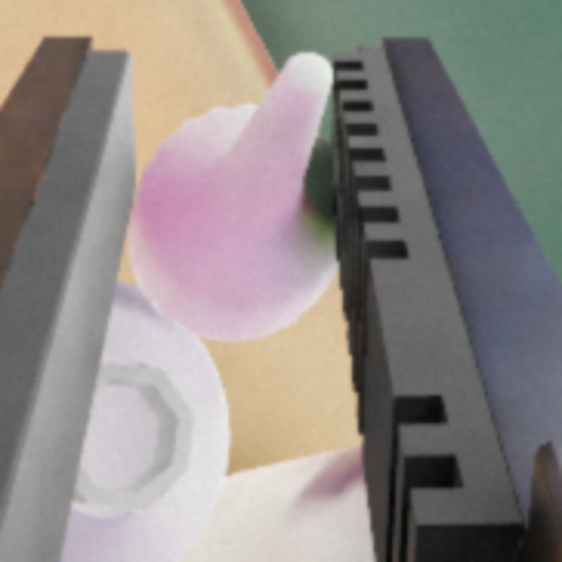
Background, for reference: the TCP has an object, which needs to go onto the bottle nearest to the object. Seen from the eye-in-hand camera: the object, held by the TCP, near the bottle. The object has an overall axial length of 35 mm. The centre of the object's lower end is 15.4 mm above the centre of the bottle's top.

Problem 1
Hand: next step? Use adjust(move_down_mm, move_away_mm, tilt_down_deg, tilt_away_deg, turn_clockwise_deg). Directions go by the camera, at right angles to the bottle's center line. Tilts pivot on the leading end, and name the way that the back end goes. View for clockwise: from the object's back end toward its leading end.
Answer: adjust(12.4, -8.8, 10, 9, 0)

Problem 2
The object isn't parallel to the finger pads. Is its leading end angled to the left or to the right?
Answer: Left
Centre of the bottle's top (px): (125, 434)
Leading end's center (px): (229, 241)
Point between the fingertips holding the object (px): (238, 118)
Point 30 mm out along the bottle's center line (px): (234, 421)
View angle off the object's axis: 17°
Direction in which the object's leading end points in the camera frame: [-0.18, 0.38, 0.91]
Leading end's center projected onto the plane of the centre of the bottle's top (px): (176, 268)
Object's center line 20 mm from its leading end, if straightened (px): (323, 192)
